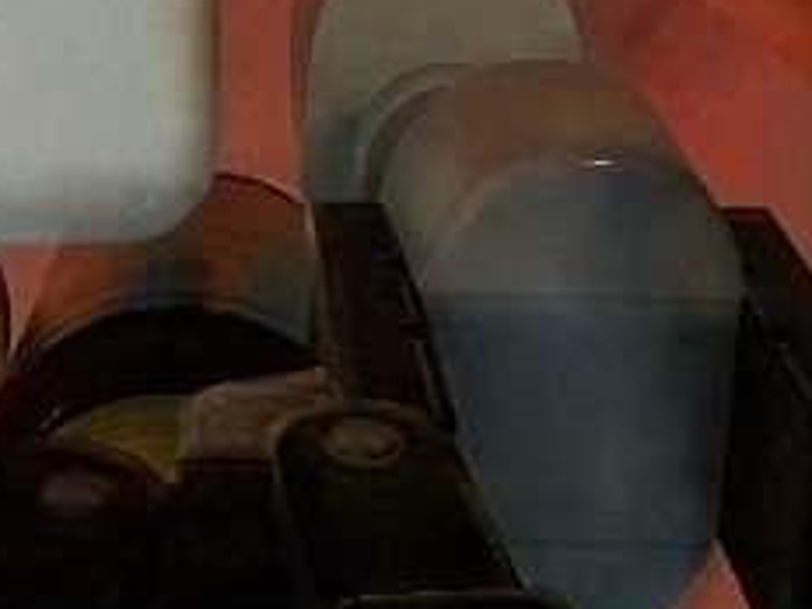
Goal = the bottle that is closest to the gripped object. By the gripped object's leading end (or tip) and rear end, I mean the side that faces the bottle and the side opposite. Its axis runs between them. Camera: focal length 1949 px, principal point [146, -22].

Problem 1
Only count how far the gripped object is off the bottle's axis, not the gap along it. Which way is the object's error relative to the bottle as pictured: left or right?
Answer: Right
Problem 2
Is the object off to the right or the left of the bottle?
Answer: It's off to the right.
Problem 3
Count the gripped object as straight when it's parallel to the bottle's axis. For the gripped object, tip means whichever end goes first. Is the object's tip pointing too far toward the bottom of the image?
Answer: No
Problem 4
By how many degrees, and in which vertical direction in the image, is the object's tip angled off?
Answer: 11° up
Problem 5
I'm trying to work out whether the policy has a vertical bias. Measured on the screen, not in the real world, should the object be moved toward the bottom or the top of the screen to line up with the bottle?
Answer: Top
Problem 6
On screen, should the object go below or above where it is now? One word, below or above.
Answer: above
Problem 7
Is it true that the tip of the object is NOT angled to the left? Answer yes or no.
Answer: no
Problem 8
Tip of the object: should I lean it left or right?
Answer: Right.
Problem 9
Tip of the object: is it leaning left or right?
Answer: Left.
